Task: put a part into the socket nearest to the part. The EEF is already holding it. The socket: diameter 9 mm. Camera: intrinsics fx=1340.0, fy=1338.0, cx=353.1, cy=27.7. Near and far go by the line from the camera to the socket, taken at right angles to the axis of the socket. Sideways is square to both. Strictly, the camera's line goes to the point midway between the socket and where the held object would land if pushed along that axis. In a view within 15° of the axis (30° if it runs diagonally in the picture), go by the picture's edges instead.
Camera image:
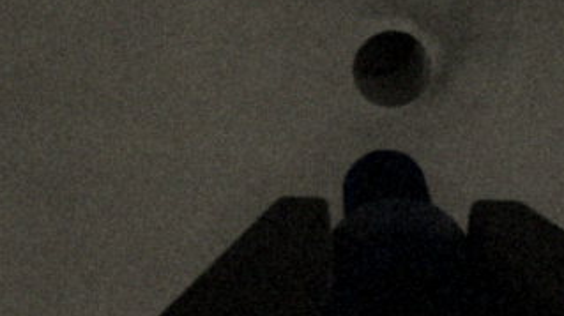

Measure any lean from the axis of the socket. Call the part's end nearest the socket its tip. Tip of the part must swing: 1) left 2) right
1
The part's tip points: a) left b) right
b
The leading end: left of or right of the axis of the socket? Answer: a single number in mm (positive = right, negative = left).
-5.3
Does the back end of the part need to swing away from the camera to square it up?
Yes
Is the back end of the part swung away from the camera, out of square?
No
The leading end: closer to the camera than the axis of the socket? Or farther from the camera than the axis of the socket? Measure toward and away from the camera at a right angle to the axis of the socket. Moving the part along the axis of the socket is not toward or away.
farther
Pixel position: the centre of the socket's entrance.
(392,69)
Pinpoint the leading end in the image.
(384,187)
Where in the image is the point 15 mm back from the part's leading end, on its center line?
(393,244)
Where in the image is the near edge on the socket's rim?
(379,33)
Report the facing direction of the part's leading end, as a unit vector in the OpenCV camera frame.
[-0.03, -0.21, 0.98]
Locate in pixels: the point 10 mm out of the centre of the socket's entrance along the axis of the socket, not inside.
(403,92)
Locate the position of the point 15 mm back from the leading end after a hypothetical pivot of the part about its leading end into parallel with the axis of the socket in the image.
(403,246)
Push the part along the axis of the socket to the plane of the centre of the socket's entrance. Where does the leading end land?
(360,112)
